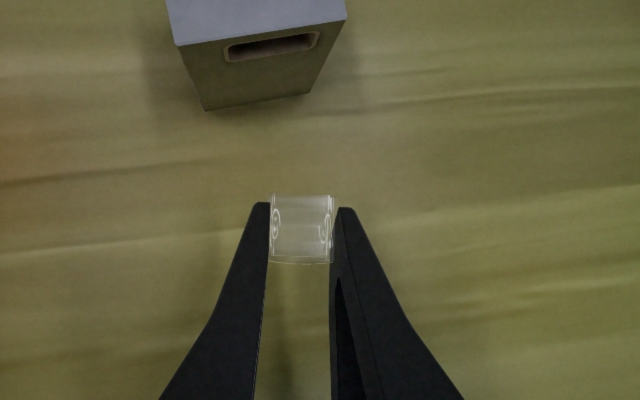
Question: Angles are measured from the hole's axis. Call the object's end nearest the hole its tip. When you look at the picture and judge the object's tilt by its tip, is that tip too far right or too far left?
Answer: The tip is too far right.
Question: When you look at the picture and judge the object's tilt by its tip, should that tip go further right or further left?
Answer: The tip should go further left.
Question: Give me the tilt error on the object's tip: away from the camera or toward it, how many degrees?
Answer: Away from the camera, 10°
